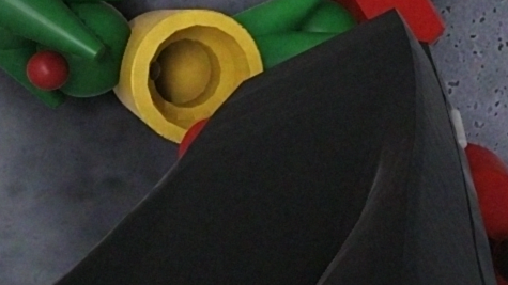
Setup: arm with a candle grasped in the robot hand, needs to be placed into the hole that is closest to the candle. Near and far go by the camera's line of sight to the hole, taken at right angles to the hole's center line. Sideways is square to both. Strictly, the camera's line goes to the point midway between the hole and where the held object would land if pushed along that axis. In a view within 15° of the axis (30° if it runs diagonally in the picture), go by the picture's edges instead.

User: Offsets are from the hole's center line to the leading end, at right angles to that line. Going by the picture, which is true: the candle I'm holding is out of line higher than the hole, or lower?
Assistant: lower

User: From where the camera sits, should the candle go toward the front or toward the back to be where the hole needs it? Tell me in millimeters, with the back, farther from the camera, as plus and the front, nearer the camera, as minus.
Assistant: -6.2 mm

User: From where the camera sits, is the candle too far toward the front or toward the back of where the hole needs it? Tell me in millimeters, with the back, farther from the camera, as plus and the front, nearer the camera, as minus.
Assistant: +6.2 mm

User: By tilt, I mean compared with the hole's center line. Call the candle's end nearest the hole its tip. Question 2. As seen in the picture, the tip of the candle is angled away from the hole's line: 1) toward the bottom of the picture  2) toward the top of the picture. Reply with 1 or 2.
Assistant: 1
